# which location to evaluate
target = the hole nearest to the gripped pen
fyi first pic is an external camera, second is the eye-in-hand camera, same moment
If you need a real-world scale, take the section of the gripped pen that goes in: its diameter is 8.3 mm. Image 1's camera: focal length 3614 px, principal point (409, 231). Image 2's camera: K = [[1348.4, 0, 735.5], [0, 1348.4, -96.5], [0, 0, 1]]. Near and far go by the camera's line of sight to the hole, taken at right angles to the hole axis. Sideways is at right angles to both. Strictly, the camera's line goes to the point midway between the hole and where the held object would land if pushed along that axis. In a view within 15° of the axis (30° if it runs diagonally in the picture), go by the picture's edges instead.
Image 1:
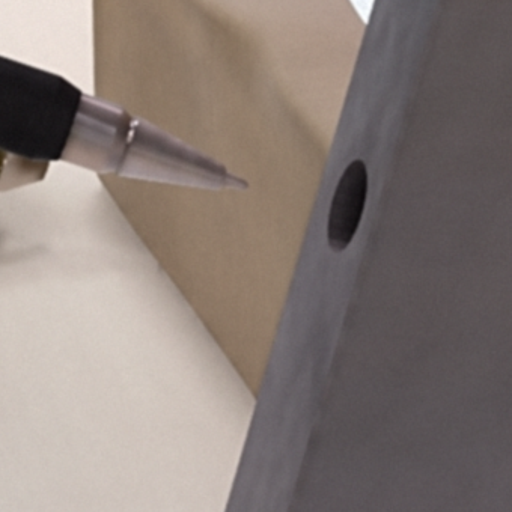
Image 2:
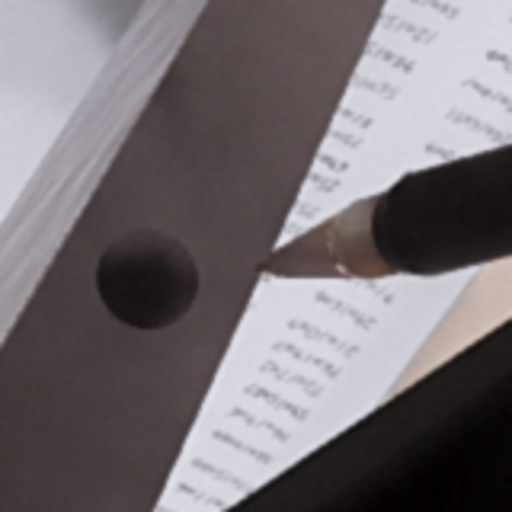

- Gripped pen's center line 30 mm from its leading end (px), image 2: (461, 213)
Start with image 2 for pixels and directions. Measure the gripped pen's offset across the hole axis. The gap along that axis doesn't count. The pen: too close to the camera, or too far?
Too far
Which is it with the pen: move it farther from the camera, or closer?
Move it closer to the camera, 4.7 mm.
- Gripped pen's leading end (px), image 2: (258, 269)
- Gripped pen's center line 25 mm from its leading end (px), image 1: (46, 117)
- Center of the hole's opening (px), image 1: (347, 206)
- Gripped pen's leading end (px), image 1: (247, 186)
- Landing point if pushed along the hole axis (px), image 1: (324, 206)
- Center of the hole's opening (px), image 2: (148, 278)
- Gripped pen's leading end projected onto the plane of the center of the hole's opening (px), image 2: (212, 299)
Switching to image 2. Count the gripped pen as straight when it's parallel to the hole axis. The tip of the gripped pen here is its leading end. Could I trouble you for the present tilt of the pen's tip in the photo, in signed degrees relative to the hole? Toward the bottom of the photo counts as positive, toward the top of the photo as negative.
-12.9°
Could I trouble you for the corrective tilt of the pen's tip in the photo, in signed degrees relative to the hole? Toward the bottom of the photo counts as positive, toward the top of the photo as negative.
+12.9°
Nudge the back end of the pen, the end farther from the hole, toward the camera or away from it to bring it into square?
Toward the camera
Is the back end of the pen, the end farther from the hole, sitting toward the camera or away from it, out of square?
Away from it
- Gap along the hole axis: 10.0 mm
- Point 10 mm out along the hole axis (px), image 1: (268, 185)
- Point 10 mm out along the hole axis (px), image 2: (193, 245)
